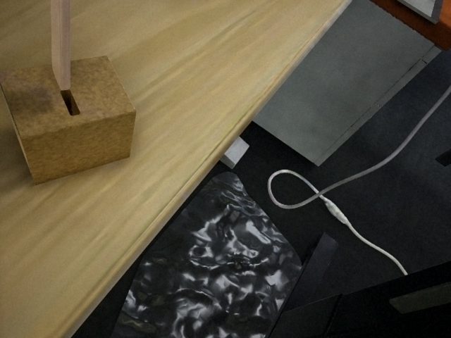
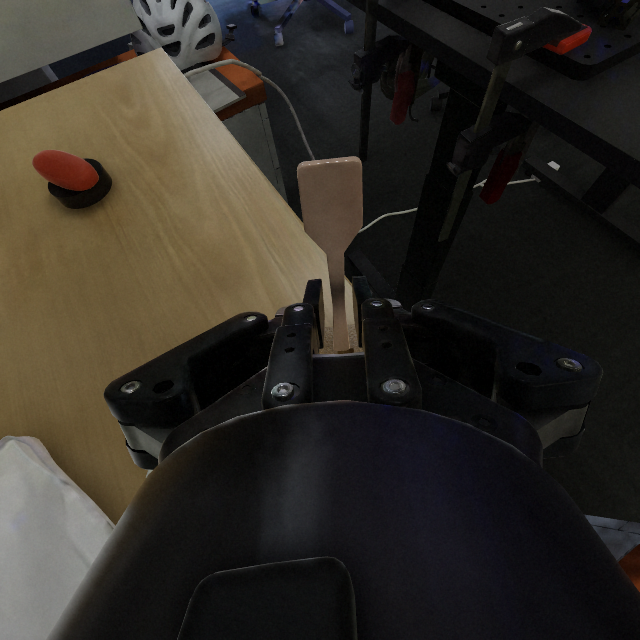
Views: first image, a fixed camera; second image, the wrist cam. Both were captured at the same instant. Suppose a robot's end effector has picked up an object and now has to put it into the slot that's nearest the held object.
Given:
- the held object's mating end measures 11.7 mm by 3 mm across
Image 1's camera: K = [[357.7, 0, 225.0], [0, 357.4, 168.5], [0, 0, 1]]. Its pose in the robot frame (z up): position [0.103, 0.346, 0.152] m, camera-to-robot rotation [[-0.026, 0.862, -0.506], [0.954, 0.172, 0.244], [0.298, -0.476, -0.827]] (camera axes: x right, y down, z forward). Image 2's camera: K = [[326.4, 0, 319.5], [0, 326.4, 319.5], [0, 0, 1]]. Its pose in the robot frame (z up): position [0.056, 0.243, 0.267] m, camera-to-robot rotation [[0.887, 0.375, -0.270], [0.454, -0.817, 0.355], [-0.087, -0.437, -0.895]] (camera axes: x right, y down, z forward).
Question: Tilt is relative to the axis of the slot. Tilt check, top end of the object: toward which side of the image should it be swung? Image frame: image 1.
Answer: Left
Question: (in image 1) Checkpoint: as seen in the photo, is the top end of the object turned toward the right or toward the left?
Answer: right
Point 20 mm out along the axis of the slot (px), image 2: (345, 341)
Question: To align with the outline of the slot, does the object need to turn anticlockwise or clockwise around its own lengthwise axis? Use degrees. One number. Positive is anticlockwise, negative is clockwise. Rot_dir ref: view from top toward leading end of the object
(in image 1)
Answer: 2
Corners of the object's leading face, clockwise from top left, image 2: (334, 347), (349, 346), (349, 350), (334, 351)
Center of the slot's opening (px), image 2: (345, 351)
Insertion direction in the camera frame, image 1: [-0.30, 0.48, 0.83]
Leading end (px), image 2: (341, 349)
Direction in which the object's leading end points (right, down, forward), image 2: [0.09, 0.50, 0.86]
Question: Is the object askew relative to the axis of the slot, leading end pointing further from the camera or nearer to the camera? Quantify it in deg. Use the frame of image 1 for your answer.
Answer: Nearer, 1°
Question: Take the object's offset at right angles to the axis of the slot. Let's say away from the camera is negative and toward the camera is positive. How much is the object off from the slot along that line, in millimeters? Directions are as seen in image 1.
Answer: -2 mm
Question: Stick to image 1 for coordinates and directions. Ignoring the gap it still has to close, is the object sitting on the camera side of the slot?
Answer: No
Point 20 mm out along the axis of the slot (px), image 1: (66, 63)
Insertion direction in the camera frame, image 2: [0.09, 0.44, 0.90]
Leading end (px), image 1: (61, 80)
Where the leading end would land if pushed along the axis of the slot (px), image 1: (63, 97)
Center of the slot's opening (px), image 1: (70, 102)
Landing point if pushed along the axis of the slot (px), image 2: (342, 353)
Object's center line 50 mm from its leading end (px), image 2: (339, 313)
